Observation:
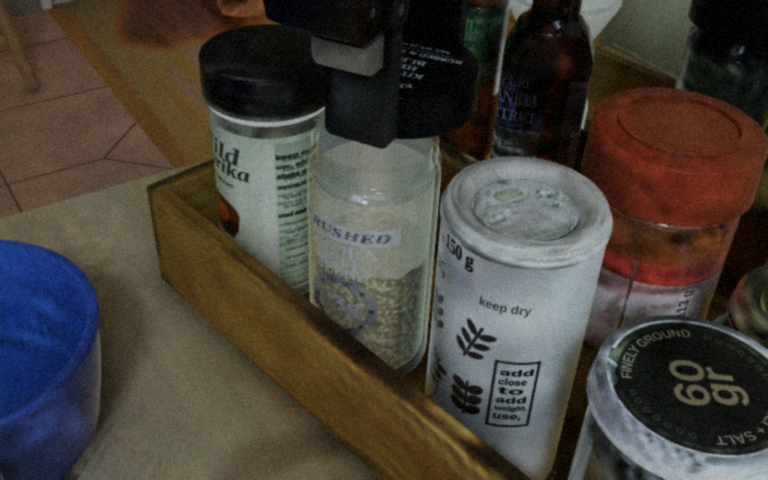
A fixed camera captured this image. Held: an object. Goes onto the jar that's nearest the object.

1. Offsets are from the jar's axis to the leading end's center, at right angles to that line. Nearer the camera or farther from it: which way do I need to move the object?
Farther from it.

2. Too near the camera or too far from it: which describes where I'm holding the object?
Too near the camera.

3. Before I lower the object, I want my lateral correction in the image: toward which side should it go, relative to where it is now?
The left.

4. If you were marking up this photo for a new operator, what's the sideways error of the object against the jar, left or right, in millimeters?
Right, 8.3 mm
